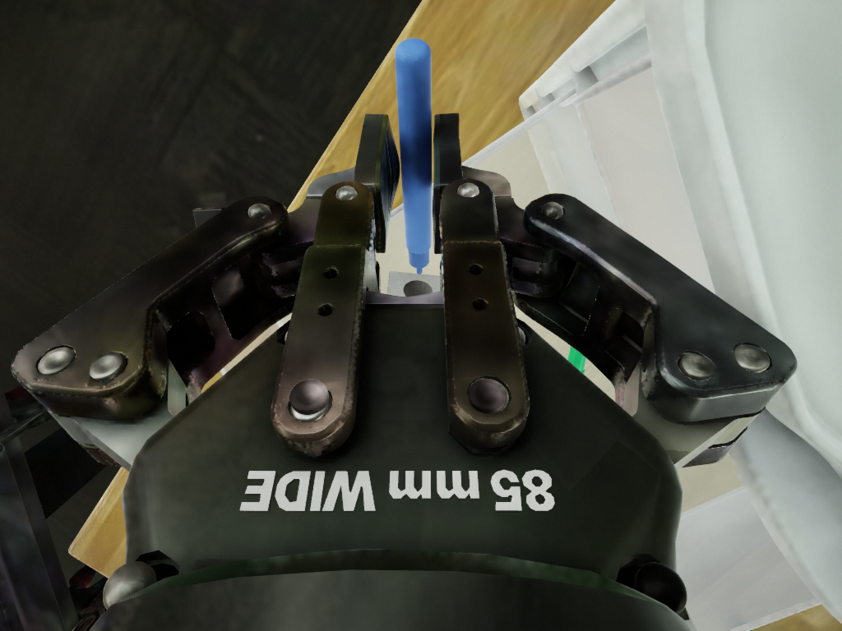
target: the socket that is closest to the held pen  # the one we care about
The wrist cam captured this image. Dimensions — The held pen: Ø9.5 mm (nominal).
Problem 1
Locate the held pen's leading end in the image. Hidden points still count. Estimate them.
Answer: [419, 273]
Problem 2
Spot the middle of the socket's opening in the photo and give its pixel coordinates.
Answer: [417, 290]
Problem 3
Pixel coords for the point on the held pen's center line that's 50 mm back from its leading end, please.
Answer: [416, 188]
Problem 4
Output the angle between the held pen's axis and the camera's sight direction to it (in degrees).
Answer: 33 deg
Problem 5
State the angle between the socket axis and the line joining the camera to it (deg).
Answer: 45 deg
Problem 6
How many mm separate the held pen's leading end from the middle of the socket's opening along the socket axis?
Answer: 13 mm
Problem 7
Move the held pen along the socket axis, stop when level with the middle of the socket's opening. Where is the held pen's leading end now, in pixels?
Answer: [416, 295]
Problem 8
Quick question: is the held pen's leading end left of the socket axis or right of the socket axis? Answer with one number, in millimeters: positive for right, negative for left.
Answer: 0
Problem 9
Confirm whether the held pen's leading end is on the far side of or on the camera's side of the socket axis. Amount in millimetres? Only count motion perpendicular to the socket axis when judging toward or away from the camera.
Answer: camera's side, 3 mm
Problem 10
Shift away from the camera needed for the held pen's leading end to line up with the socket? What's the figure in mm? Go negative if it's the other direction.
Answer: +3
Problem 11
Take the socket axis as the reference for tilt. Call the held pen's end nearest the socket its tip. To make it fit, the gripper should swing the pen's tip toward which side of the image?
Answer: Left
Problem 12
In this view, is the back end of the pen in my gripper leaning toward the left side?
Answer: Yes
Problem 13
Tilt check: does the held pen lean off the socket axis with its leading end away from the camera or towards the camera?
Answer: away
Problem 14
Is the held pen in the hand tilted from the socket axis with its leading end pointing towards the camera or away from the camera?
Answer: away
